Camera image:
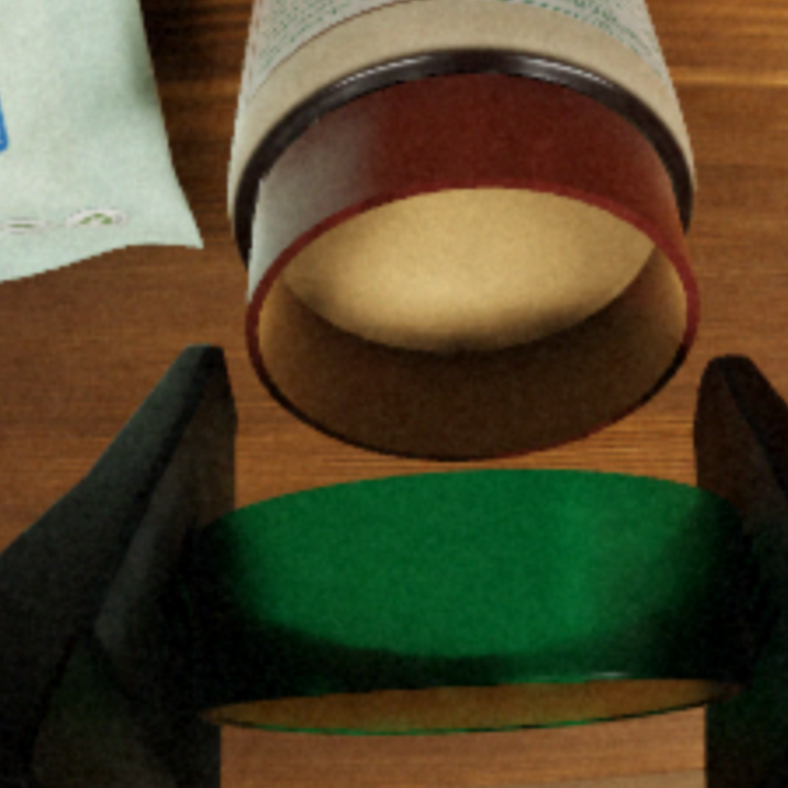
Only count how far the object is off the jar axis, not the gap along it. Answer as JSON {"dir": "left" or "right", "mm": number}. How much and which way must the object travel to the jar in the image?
{"dir": "right", "mm": 2.8}

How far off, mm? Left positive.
2.8 mm

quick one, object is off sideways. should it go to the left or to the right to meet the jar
to the right

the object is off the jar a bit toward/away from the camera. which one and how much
away, 8.5 mm

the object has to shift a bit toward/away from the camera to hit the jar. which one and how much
toward, 8.5 mm

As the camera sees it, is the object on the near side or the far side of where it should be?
the far side

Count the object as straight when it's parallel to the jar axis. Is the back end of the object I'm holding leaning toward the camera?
No.

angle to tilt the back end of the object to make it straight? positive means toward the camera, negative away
+14°

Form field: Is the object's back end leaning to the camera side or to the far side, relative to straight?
The back end leans 14° to the far side.
